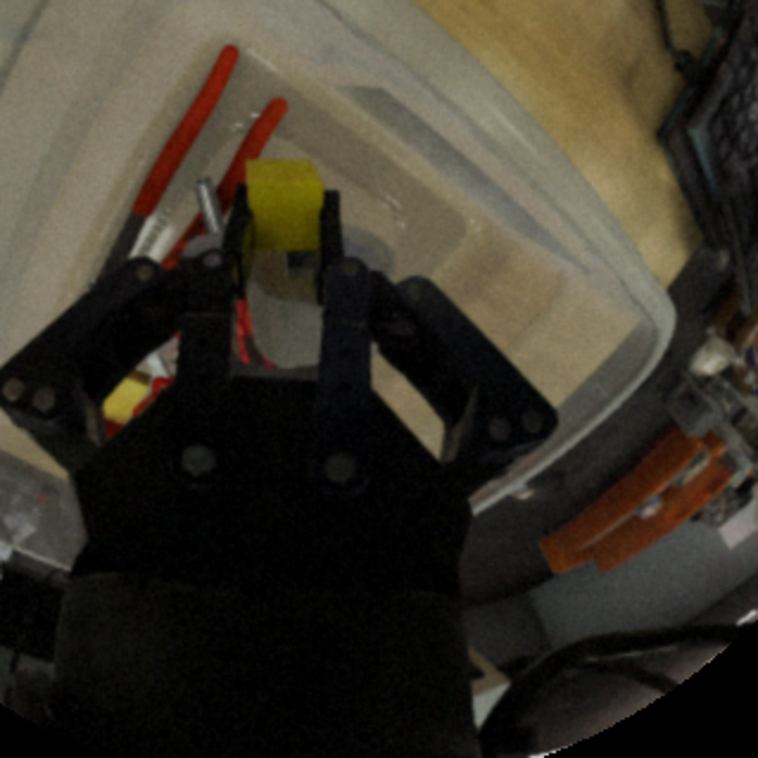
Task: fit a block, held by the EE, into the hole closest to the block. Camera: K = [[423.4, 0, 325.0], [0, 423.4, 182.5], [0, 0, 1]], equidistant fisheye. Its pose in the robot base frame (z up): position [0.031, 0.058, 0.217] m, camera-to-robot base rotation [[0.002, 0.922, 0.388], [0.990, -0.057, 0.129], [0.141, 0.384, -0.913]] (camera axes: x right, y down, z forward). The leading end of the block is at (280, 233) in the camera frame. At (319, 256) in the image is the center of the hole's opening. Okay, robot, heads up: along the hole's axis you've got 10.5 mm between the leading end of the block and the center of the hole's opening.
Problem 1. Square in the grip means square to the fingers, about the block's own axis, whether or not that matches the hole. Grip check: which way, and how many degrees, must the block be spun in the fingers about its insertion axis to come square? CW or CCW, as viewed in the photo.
CW 9°
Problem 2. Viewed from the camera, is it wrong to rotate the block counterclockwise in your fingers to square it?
Yes
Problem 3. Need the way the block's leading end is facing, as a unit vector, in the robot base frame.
[1.00, -0.09, 0.01]
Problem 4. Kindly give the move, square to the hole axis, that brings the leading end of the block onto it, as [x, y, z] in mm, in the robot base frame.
[0.0, 14.6, 1.5]
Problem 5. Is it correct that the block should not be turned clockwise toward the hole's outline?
No
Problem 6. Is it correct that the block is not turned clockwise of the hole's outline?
Yes
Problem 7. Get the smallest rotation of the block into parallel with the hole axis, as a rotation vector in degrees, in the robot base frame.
[0, 0, 5]
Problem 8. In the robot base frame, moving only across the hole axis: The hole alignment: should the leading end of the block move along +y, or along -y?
+y
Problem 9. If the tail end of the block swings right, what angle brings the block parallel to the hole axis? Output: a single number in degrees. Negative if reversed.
-5
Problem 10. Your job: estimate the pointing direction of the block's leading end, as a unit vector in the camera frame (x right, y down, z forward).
[-0.09, 0.93, 0.37]
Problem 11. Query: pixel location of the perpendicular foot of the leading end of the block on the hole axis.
(318, 233)
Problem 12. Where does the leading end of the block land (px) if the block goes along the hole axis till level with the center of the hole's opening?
(281, 257)
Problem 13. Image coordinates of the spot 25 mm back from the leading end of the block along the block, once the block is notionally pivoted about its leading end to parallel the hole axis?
(276, 171)
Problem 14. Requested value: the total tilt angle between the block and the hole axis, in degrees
5 deg
